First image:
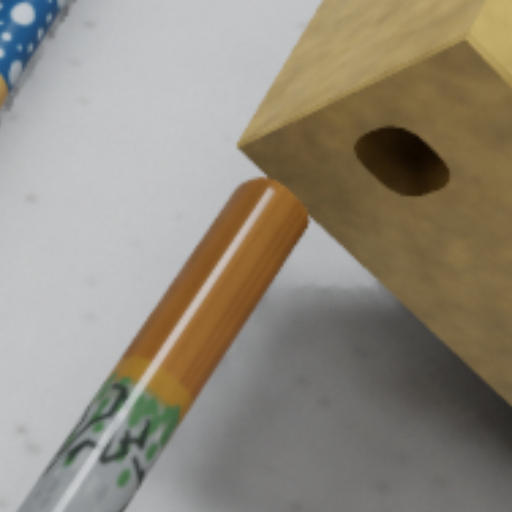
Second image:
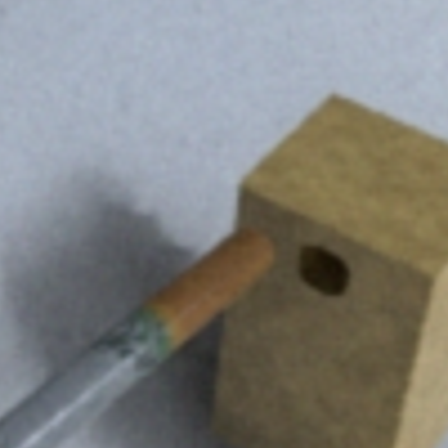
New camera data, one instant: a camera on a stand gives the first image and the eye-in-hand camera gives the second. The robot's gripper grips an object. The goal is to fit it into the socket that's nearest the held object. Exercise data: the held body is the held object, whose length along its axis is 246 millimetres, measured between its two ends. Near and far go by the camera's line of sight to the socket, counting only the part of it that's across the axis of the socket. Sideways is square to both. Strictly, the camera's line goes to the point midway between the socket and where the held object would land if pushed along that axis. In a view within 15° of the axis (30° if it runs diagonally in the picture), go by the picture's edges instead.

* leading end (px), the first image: (276, 200)
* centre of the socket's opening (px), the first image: (401, 162)
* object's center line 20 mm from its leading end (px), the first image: (160, 374)
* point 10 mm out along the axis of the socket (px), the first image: (357, 246)
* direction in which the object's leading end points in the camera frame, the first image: [0.48, -0.74, 0.46]
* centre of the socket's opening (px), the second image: (323, 270)
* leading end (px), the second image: (256, 246)
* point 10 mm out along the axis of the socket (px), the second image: (286, 310)
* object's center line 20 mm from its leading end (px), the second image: (166, 320)
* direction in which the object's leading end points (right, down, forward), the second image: [0.66, -0.49, 0.57]
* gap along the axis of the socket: 6.7 mm
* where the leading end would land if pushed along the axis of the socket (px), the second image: (281, 221)
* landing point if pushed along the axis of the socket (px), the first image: (307, 146)
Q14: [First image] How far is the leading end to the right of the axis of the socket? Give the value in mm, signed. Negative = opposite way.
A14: -8.0
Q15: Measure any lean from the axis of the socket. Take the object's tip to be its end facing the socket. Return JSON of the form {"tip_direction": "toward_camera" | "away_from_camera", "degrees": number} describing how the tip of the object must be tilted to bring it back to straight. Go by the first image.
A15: {"tip_direction": "away_from_camera", "degrees": 3}
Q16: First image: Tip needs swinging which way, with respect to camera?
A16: Away from the camera.
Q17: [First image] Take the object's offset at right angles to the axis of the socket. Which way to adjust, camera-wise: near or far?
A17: Near.
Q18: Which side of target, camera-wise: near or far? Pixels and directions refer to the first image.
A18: Far.
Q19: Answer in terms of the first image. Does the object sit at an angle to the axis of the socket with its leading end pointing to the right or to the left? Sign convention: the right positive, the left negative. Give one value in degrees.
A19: 3
